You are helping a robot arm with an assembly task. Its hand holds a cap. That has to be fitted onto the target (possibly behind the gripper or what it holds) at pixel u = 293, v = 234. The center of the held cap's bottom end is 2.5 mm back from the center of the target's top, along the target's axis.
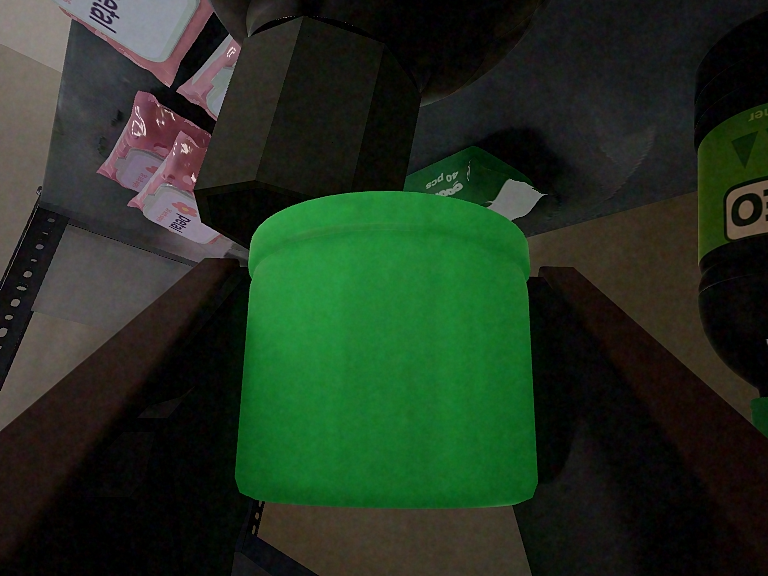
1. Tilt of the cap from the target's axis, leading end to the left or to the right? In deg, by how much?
9.1° left
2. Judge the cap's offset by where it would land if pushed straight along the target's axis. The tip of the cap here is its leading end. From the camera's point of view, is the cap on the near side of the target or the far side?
The near side.
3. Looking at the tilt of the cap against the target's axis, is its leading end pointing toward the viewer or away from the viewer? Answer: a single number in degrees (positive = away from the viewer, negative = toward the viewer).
3.0
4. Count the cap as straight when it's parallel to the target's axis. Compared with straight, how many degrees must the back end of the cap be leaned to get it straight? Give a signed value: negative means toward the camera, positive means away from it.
+3.0°
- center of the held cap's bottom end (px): [389, 257]
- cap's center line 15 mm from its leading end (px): [387, 391]
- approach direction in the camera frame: [0.18, -0.94, 0.30]
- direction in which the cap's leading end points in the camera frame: [0.02, -0.95, 0.33]
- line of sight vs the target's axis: 69.2°
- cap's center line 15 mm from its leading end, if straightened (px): [363, 390]
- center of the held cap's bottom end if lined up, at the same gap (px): [288, 252]
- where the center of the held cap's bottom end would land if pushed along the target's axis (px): [392, 237]
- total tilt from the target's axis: 9.6°
